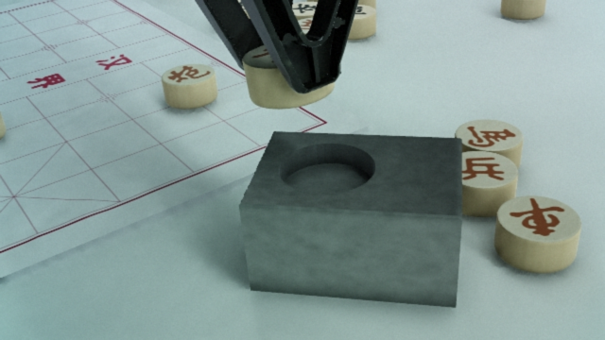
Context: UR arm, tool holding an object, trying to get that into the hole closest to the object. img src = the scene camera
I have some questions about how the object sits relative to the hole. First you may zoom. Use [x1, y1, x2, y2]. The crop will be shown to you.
[90, 0, 390, 300]
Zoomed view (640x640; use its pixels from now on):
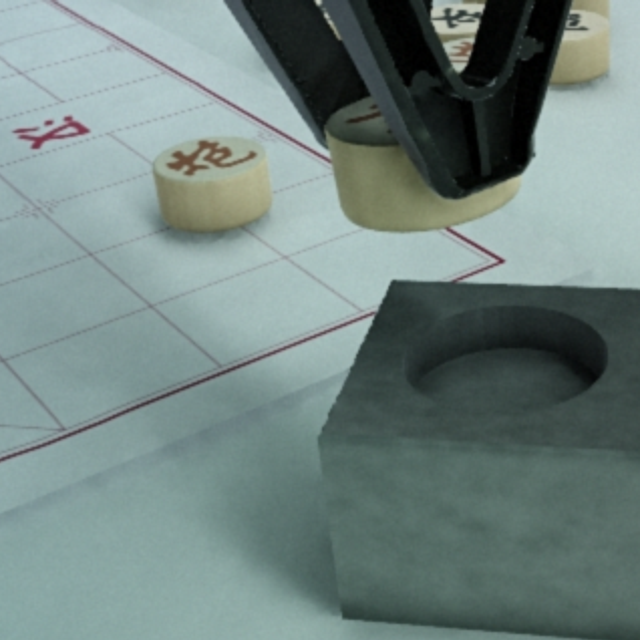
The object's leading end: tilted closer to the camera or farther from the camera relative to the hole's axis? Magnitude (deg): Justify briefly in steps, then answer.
If it were straight, the object would be seen about 65° from end-on
It's seen about 68° from end-on
Its upper end leans 68 - 65 = 3° farther from the camera, so its leading end points closer to the camera
Answer: Closer, 3°
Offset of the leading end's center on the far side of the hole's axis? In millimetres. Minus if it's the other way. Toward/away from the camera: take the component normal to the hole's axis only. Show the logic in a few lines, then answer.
Leading end at [432, 197], hole at [504, 356]
Gap along the axis ≈ 23.9 mm
Pushed straight in, it lands at [444, 348]
Its miss has a component of 12.1 px farther from the camera
Scale that way ≈ 3.65 px/mm
Offset = 12.1 / 3.65 = 3.3 mm
Answer: 3.3
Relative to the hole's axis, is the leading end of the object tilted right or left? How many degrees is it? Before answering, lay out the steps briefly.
Leading end at [432, 197]
10 mm back along its center line: [420, 127]
If it were straight, that would be at [426, 128]
The difference has a component of 6.4 px left
At about 7.61 px/mm, that's 6.4 / 7.61 = 0.8 mm
Its upper end leans asin(0.8 / 10) = 5° that way, so its leading end points right
Answer: Right, 5°
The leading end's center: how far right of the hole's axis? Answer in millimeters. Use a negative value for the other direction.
-8.6
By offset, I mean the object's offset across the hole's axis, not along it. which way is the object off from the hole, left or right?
left
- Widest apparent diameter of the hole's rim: 206 px
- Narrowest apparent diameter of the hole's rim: 108 px
